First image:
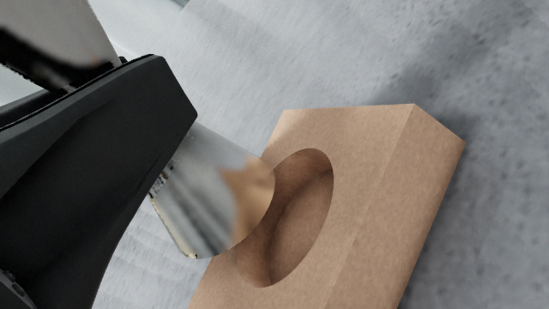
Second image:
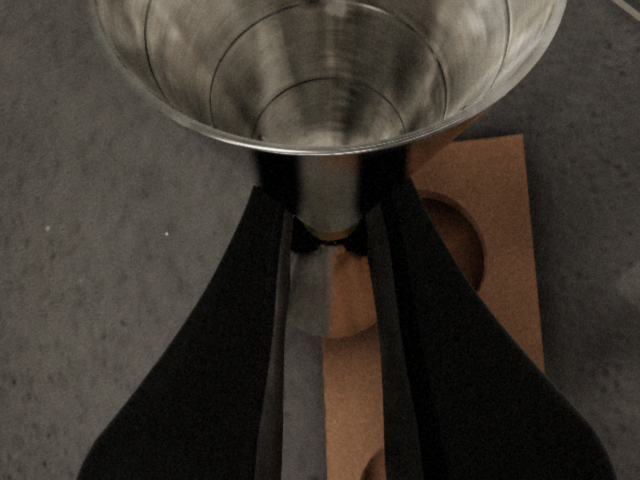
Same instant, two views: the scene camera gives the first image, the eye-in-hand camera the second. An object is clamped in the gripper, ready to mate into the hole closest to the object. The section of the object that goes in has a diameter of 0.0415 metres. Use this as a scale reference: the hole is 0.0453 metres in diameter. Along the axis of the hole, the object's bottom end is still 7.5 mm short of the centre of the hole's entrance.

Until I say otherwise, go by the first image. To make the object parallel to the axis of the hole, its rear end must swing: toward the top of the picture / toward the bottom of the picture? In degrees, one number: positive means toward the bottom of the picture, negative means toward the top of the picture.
14.2

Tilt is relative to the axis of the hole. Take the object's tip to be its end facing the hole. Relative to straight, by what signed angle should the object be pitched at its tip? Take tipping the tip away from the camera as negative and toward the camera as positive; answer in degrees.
+12.9°

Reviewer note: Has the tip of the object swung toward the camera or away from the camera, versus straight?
The tip has swung 12.9° away from the camera.

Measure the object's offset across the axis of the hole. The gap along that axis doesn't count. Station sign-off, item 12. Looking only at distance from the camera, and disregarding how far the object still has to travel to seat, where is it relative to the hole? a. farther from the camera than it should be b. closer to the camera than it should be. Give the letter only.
a

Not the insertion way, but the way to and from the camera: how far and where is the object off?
25.2 mm too far from the camera
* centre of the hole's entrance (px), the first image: (281, 214)
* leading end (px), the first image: (222, 204)
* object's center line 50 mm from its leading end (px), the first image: (119, 103)
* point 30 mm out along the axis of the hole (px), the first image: (197, 170)
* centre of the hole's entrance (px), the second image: (413, 257)
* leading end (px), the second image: (332, 273)
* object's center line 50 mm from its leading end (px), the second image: (330, 209)
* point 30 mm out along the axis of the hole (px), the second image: (405, 249)
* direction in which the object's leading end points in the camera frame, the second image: [0.03, 0.35, 0.94]
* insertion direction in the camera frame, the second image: [0.26, 0.11, 0.96]
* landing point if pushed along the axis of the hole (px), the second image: (337, 274)
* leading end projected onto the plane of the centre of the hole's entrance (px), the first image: (240, 214)
